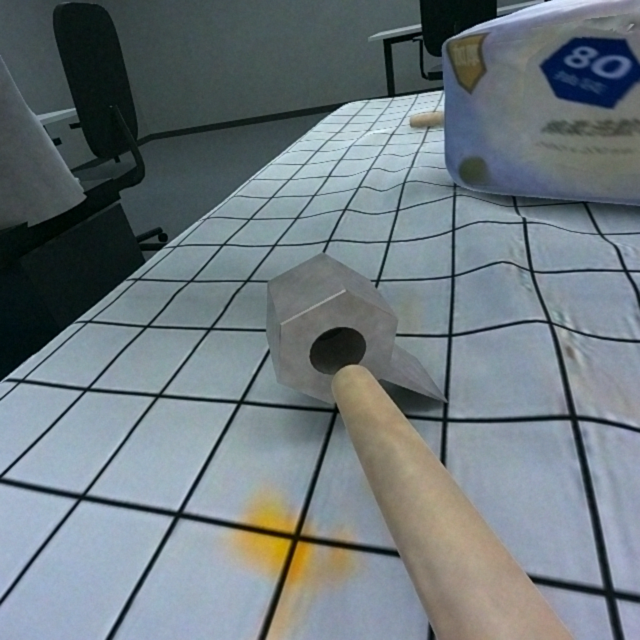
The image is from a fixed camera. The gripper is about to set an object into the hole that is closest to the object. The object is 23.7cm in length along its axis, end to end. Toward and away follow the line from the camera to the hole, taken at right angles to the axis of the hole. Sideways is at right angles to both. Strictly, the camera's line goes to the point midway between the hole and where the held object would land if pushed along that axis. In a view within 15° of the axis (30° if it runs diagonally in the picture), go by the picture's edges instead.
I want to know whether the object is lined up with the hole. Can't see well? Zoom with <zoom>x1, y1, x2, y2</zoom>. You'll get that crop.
<zoom>210, 240, 450, 480</zoom>
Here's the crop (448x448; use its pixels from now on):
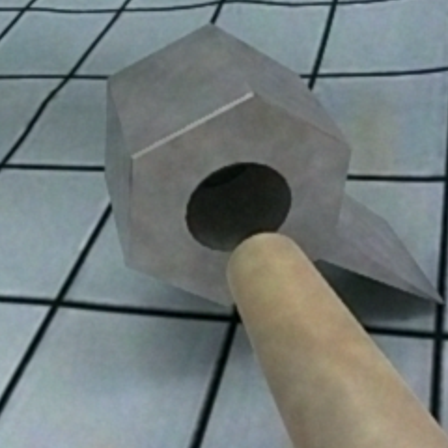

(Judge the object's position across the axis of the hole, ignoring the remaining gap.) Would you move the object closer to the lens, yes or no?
Yes

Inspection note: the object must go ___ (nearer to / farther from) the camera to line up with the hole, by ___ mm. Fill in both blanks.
Nearer to, 2 mm

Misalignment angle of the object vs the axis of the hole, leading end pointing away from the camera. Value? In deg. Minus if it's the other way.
+13

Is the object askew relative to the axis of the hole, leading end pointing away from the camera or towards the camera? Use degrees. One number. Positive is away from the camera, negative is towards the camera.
+13
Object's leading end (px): (264, 266)
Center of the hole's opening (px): (239, 209)
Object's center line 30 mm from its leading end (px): (325, 377)
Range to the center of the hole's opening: 13.4 cm
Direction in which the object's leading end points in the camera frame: [-0.17, -0.29, 0.94]
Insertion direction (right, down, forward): [-0.22, -0.50, 0.84]
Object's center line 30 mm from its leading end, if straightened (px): (335, 422)
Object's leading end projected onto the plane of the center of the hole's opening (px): (241, 218)
